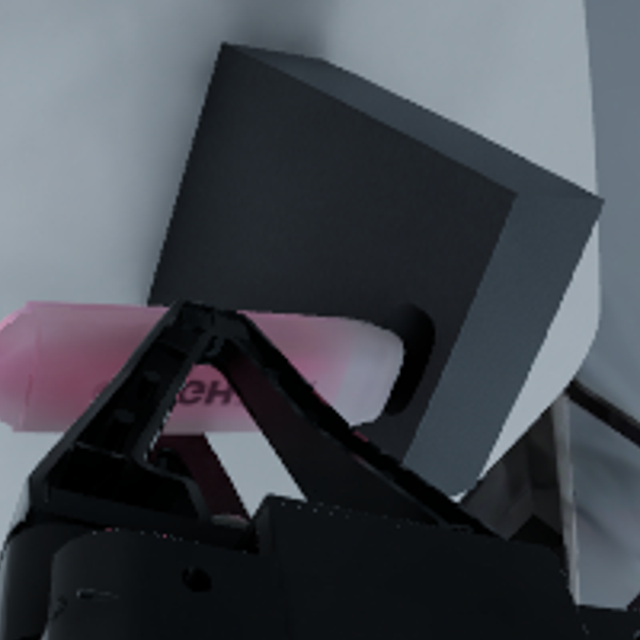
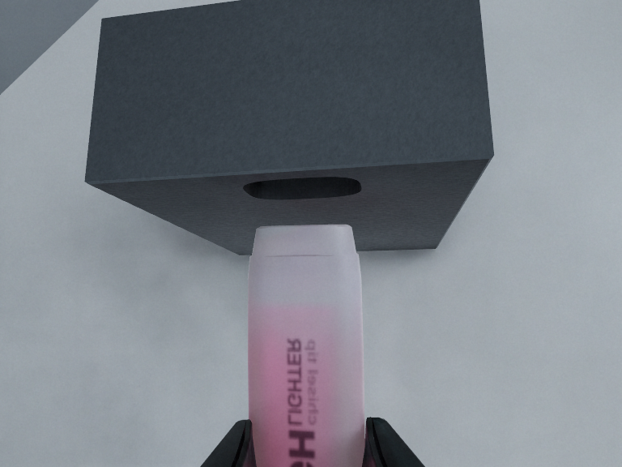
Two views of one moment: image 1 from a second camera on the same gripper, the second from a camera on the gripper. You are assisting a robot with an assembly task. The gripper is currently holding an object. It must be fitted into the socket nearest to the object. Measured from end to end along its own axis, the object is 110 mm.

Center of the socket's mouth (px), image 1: (397,359)
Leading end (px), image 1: (380,375)
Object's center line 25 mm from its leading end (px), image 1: (286,375)
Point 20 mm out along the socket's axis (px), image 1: (337,369)
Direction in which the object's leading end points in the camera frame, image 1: [0.84, 0.07, 0.53]
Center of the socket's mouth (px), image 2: (302,189)
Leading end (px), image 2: (304,225)
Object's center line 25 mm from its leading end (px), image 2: (305,342)
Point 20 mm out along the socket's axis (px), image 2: (302,277)
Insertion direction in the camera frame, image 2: [0.00, -0.98, 0.20]
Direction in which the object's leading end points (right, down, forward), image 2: [-0.02, -1.00, 0.01]
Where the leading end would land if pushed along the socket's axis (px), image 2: (303,184)
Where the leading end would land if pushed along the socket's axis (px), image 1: (407,371)
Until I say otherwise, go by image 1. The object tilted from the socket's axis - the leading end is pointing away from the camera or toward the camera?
Toward
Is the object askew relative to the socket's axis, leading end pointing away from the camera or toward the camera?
Toward
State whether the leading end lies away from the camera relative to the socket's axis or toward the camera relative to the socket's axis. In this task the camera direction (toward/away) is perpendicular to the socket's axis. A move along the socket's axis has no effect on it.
Toward
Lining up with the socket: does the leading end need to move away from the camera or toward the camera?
Away
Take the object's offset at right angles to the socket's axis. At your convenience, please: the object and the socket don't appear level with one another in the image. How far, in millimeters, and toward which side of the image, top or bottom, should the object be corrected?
Toward the top, 3 mm
